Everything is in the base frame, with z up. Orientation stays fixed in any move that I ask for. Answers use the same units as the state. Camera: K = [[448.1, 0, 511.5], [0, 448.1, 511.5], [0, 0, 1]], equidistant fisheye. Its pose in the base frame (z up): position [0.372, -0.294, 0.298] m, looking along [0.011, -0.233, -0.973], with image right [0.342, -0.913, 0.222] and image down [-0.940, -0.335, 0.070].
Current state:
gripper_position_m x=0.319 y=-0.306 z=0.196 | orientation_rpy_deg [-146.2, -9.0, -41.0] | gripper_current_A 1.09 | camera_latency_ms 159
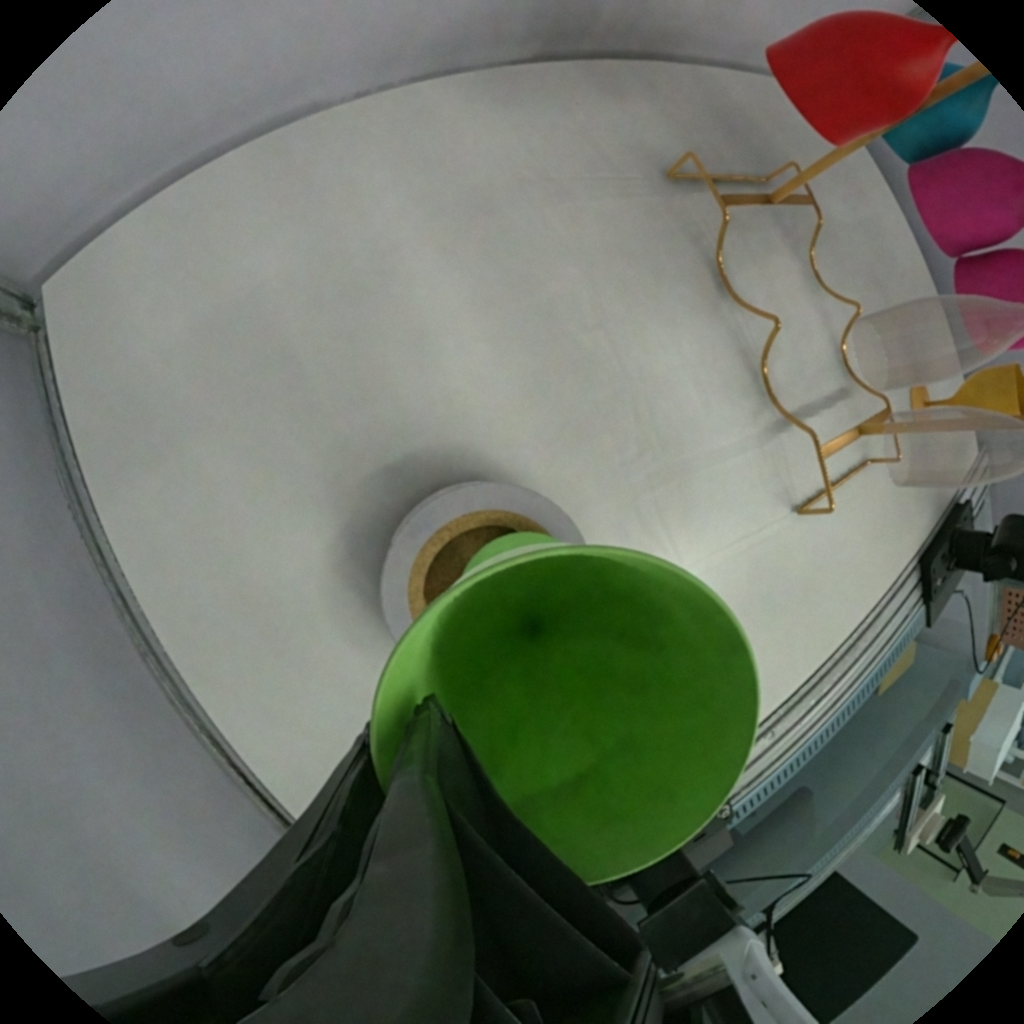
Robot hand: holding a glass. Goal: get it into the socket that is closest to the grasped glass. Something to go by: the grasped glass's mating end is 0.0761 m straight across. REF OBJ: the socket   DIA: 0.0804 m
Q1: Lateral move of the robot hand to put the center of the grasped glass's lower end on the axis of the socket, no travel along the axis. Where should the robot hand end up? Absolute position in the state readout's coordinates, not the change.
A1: x=0.314 y=-0.291 z=0.196

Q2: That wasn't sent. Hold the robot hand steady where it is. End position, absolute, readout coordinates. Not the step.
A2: x=0.319 y=-0.306 z=0.196

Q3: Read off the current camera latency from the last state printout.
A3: 159 ms
